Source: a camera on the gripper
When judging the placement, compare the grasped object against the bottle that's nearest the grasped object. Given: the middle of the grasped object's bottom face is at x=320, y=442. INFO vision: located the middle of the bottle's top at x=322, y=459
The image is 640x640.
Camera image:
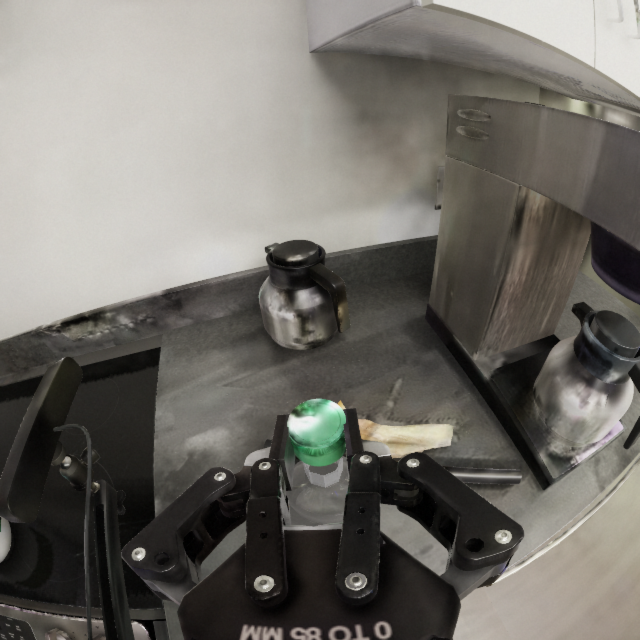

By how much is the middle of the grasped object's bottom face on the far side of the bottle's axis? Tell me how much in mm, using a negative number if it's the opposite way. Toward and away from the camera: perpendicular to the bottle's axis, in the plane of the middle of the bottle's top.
-6.0
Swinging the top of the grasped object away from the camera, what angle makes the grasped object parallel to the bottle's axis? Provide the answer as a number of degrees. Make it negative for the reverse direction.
-1
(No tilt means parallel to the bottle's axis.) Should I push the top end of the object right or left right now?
Right
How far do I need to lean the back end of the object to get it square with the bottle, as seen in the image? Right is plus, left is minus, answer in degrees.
3°
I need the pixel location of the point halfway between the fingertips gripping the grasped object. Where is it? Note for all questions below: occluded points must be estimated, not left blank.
x=318, y=426
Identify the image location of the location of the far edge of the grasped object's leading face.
x=317, y=419
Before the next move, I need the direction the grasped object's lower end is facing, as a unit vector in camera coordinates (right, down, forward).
[0.11, 0.79, 0.60]
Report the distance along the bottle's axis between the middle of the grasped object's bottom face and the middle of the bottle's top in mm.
32.8 mm
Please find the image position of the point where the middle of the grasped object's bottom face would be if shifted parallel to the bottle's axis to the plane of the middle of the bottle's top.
x=323, y=468
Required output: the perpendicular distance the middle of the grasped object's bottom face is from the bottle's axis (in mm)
6.0 mm
